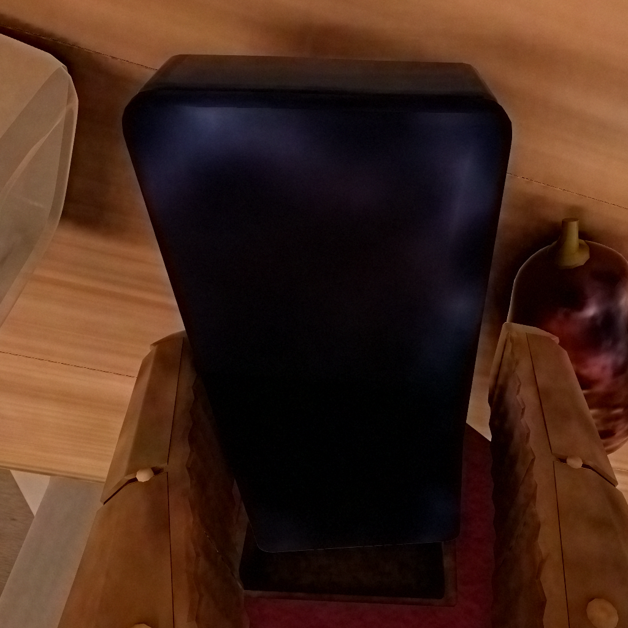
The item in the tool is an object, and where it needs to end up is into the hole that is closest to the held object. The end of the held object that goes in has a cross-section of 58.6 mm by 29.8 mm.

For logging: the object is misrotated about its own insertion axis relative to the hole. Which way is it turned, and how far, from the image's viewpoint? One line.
counterclockwise 6 degrees
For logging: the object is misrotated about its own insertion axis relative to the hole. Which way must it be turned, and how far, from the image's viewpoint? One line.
clockwise 6 degrees
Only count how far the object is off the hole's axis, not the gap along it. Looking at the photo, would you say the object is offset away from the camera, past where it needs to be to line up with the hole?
Yes
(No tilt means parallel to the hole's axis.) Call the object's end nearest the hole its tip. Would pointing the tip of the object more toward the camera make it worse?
Yes
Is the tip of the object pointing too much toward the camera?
Yes
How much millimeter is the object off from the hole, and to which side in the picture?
5.4 mm to the right
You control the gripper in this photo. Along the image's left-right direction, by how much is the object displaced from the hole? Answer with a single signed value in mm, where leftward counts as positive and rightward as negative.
-5.4 mm
